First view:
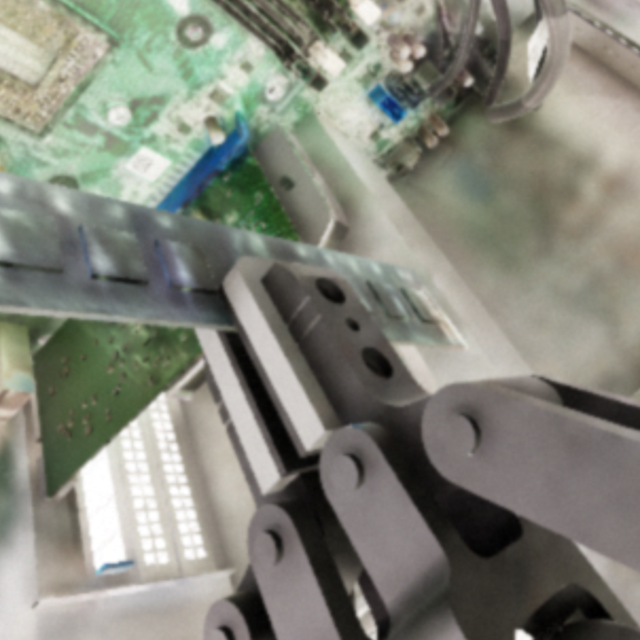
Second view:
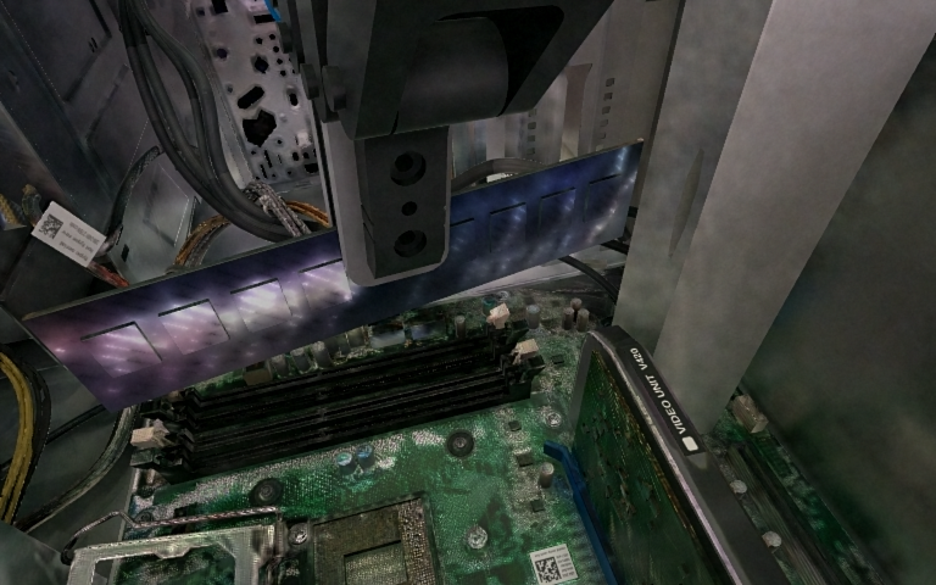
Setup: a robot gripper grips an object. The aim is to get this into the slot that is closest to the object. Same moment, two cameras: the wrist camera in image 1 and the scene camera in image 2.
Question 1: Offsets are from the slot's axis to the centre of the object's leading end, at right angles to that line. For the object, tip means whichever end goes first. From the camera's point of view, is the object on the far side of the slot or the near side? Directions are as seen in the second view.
The far side
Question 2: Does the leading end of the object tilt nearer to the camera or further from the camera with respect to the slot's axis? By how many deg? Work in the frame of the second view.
9° further
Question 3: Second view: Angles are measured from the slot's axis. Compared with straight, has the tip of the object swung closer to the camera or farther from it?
farther
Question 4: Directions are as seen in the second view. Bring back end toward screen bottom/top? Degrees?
Toward screen top, 6°
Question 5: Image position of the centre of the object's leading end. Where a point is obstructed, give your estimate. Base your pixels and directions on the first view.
(438, 307)
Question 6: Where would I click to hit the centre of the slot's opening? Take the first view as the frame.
(413, 358)
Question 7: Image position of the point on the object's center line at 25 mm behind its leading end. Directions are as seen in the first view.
(381, 298)
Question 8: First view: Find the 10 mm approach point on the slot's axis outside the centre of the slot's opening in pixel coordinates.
(396, 352)
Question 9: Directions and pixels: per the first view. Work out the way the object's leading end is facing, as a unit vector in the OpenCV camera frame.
[0.68, 0.19, 0.71]
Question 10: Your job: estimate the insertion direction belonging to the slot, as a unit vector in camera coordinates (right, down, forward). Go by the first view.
[0.56, 0.33, 0.76]
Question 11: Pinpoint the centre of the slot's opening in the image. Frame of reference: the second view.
(684, 207)
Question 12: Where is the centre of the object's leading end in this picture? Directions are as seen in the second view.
(631, 190)
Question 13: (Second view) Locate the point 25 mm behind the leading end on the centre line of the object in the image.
(549, 216)
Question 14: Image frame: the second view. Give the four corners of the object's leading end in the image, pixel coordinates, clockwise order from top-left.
(641, 138), (644, 140), (622, 236), (619, 233)
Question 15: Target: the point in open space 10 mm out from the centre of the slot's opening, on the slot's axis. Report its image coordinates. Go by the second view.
(645, 215)
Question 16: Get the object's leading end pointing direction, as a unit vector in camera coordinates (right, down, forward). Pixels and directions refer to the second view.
[0.91, -0.32, 0.27]
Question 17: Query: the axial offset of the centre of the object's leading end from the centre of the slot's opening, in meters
0.005
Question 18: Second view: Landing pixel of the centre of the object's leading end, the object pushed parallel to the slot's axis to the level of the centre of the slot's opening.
(648, 187)
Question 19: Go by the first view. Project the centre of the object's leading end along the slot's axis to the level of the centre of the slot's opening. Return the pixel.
(446, 311)
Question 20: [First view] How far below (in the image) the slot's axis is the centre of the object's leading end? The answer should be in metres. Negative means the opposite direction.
-0.016
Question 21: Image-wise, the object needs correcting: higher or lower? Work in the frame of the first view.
Lower
